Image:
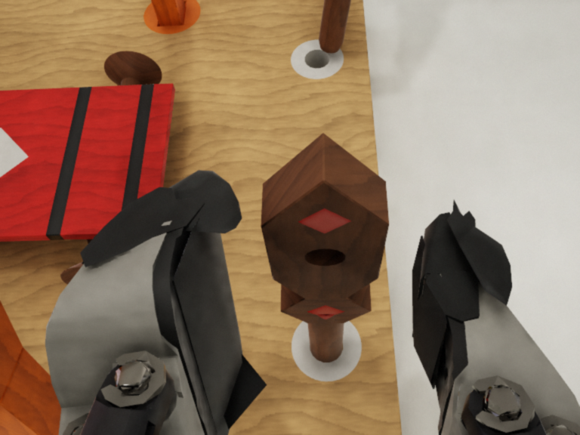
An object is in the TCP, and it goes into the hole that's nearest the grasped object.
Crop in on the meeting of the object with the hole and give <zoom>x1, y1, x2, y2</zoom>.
<zoom>250, 0, 370, 120</zoom>
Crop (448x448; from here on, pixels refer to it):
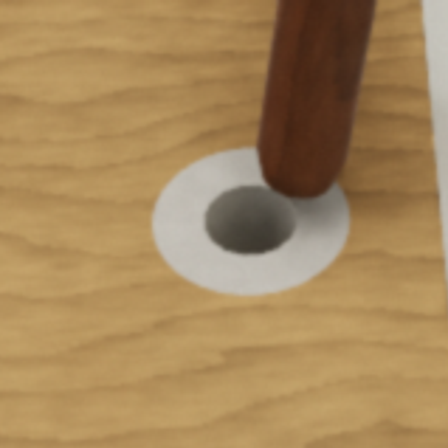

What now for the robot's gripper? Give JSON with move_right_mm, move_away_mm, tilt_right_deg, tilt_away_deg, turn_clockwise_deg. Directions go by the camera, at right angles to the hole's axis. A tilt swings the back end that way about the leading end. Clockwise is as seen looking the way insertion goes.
{"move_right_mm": -5.7, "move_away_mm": -3.3, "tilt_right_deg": -8, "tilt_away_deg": -7, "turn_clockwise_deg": 0}
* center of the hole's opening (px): x=250, y=219
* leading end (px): x=297, y=177
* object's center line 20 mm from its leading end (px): x=321, y=31
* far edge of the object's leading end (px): x=296, y=152
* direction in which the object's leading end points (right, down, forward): [-0.08, 0.58, 0.81]
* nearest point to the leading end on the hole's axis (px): x=250, y=198
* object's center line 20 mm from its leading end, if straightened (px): x=297, y=45
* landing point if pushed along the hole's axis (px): x=297, y=198
